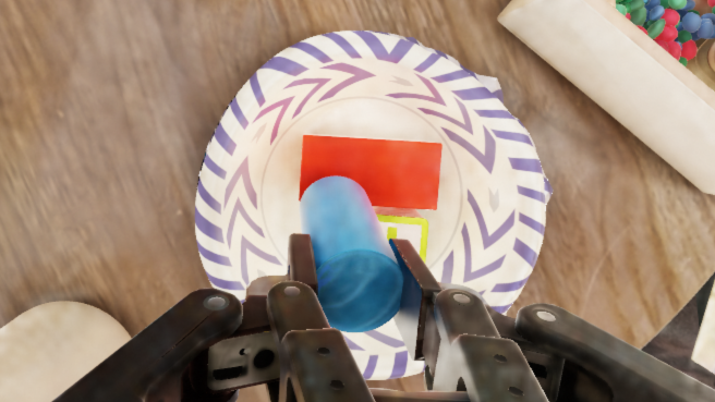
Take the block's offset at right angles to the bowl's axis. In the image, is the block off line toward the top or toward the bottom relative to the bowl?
Toward the top
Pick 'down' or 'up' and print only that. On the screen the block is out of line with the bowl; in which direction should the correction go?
down
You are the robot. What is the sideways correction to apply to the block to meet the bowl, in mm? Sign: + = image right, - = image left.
+13.3 mm
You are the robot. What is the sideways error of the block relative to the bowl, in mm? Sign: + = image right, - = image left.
-13.3 mm
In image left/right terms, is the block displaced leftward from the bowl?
Yes
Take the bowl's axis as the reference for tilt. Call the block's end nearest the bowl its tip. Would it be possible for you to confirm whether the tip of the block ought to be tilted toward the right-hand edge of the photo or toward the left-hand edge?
It ought to be tilted toward the right-hand edge.
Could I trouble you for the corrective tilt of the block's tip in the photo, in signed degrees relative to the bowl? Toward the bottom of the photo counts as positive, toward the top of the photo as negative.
+14°
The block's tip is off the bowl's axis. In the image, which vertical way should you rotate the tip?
Down
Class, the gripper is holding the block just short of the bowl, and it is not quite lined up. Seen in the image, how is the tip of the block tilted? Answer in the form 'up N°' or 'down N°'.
up 14°
